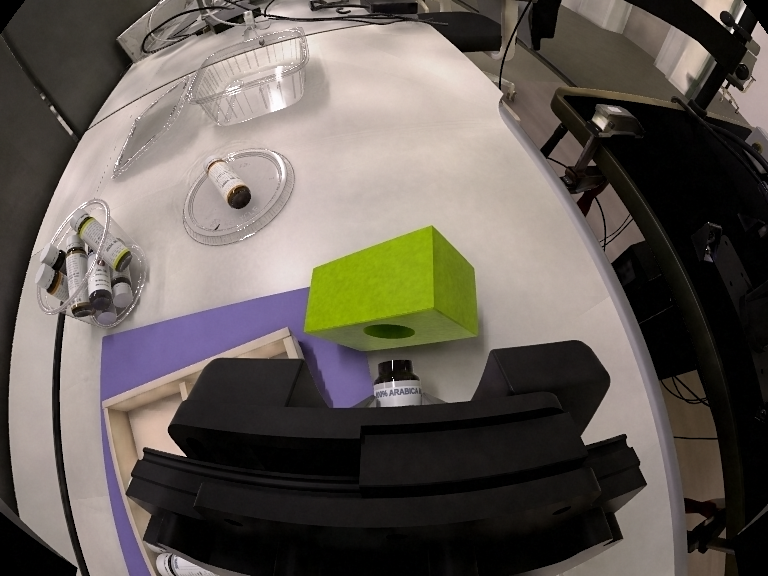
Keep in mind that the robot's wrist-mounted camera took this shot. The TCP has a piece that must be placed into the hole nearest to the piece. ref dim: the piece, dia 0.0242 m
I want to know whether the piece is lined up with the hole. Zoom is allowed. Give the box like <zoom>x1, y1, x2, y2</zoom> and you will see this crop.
<zoom>350, 290, 470, 410</zoom>
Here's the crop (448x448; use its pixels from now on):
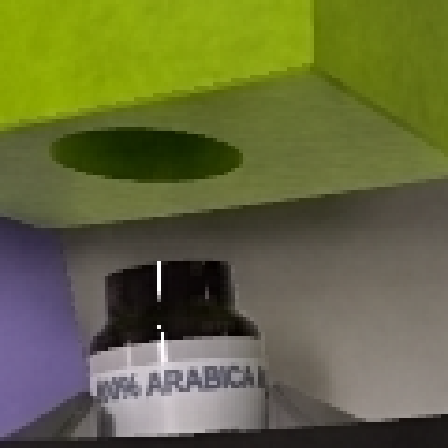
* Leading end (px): (168, 275)
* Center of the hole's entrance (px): (145, 157)
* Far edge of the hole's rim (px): (145, 181)
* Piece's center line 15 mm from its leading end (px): (178, 381)
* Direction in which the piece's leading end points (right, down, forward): [-0.08, -0.90, 0.42]
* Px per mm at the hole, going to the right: 7.0
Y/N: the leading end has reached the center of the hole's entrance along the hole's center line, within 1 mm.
No
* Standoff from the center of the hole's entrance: 17 mm
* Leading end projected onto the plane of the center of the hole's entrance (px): (173, 160)
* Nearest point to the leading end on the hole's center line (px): (140, 272)
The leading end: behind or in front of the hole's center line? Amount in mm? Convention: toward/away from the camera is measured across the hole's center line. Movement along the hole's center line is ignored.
1 mm behind
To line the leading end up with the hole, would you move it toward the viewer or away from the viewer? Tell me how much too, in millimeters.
1 mm toward
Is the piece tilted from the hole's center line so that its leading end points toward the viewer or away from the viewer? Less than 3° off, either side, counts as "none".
none
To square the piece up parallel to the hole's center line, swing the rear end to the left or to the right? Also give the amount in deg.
8° left
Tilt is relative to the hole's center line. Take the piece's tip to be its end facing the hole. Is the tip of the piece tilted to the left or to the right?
The tip is tilted to the left.
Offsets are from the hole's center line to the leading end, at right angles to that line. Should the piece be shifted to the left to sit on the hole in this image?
Yes
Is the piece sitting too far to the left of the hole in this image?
No
